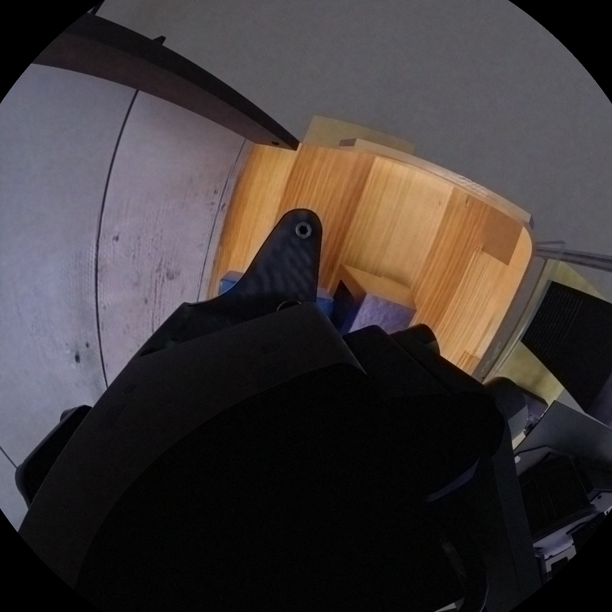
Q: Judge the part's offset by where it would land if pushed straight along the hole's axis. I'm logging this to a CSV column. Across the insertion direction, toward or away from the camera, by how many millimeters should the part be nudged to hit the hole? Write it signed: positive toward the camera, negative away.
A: 11
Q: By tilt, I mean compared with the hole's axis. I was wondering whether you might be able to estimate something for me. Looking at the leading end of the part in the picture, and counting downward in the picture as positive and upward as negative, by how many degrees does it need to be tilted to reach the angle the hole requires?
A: +5°
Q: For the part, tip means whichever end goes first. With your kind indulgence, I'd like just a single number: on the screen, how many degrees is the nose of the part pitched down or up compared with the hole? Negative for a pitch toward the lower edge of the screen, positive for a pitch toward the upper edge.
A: +5°
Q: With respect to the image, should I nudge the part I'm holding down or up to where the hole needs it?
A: up
